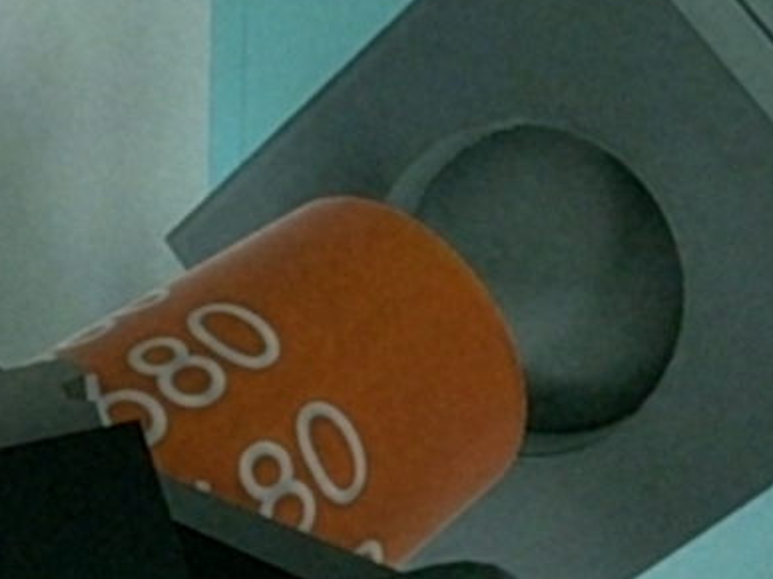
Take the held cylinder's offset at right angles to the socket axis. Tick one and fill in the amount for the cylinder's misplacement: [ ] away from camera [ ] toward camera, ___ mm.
Away from camera, 10.6 mm
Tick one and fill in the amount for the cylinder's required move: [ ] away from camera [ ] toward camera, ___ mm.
Toward camera, 10.6 mm
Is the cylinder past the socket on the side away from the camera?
Yes
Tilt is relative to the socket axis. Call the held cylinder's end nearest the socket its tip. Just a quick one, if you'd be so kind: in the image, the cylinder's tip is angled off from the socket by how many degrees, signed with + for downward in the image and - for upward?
-12°
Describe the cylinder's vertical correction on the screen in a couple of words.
Move it up
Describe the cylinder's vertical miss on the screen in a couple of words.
Too far down
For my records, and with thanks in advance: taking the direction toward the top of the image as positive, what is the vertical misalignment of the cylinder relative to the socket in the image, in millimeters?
-1.8 mm
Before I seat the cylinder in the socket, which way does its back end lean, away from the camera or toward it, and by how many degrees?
Away from the camera, by 24 degrees.
